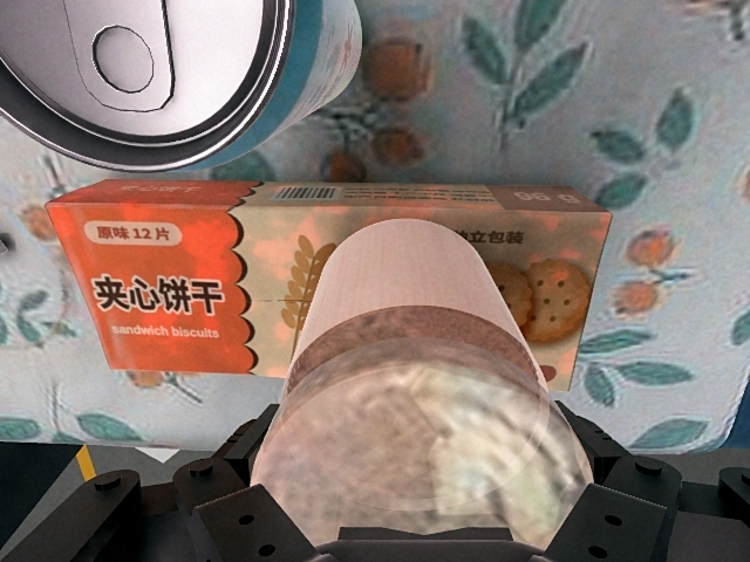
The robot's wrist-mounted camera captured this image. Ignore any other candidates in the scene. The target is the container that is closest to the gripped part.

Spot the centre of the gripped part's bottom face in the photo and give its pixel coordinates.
x=416, y=479

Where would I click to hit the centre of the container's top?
x=412, y=415

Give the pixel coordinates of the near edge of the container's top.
x=404, y=305

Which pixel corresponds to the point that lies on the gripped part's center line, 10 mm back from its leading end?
x=418, y=510

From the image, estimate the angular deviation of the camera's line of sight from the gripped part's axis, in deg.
42°

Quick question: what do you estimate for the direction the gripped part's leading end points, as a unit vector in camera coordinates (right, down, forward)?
[0.04, -0.30, 0.95]

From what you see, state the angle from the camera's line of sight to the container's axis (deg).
43°

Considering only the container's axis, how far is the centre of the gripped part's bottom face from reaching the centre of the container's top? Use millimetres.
18.8 mm

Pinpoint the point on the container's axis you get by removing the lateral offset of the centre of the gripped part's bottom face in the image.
x=416, y=468

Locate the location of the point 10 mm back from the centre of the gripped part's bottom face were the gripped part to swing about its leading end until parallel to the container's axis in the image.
x=419, y=514

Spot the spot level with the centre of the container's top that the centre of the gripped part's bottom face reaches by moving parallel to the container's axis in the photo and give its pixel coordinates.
x=412, y=426

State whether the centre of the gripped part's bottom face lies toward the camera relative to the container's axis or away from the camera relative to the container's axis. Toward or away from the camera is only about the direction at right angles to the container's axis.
away

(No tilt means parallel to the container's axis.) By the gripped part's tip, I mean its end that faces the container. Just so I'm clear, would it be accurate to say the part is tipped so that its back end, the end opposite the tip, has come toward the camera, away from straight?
Yes
